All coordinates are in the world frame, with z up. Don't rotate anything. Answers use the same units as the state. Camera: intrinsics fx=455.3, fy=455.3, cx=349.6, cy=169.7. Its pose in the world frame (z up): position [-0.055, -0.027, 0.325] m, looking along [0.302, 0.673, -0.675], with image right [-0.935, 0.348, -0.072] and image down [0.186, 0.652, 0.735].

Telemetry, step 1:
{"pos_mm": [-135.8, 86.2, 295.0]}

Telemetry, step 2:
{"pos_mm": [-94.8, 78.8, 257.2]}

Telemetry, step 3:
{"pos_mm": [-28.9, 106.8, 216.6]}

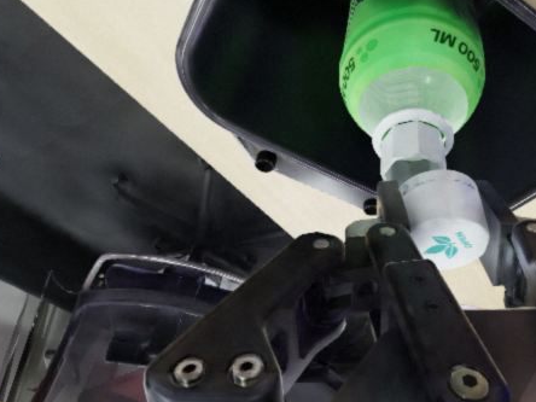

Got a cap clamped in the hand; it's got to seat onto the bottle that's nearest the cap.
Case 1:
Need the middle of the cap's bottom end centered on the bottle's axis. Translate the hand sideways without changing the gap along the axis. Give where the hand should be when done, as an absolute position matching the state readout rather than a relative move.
[-22.2, 103.5, 216.6]
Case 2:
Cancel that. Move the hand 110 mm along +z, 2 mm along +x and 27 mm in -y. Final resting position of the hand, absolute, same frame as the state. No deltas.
[-26.9, 79.8, 326.6]
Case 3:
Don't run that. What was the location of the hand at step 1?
[-135.8, 86.2, 295.0]
